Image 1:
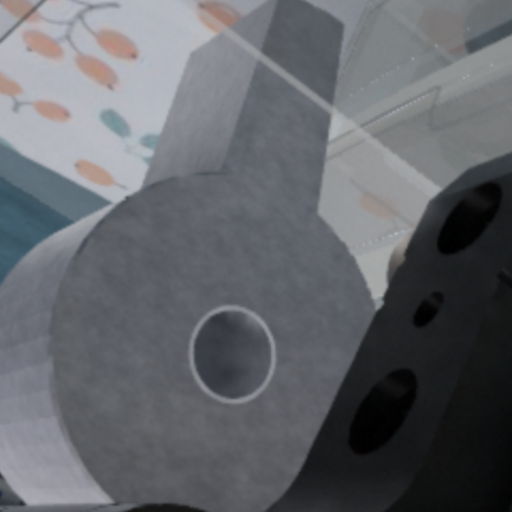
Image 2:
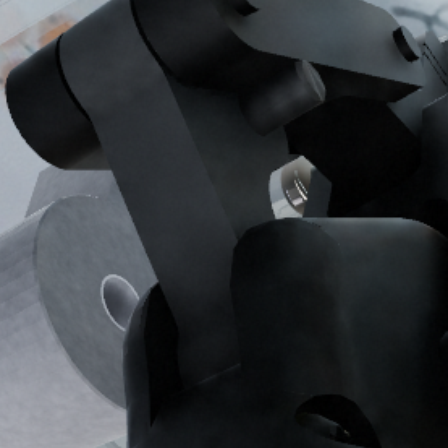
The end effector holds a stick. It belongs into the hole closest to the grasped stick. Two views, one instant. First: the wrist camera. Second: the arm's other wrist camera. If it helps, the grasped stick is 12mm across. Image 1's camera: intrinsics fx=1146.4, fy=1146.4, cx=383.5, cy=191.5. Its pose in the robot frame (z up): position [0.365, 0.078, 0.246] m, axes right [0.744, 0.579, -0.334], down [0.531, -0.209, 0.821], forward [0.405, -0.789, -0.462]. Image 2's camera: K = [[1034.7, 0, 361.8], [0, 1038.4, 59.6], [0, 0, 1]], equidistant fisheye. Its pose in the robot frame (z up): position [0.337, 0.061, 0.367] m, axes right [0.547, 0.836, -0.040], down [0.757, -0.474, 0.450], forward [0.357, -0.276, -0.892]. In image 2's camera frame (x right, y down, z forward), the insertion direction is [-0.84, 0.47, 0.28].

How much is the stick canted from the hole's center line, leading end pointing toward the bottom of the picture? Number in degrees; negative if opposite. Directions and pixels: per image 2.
-2
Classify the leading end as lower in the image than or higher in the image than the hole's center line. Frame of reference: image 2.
higher
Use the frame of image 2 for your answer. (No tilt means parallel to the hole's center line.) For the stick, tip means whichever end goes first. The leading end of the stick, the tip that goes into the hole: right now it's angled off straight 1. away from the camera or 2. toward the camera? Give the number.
1
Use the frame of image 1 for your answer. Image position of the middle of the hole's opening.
(233, 354)
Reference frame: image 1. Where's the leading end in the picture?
(427, 279)
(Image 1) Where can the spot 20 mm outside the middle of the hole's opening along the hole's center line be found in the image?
(306, 339)
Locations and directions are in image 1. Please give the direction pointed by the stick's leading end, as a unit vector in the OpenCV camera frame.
[-0.52, 0.12, 0.85]
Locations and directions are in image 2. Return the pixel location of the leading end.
(295, 191)
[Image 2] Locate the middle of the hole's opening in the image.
(122, 303)
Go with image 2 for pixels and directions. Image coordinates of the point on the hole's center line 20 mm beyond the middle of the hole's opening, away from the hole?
(191, 268)
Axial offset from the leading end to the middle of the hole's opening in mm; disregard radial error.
50 mm
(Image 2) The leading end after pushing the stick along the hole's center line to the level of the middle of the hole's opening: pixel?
(113, 286)
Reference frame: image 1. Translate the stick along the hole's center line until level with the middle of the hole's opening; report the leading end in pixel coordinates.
(216, 330)
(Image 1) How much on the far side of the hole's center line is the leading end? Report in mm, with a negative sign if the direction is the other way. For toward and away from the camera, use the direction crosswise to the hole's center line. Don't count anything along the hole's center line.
-2
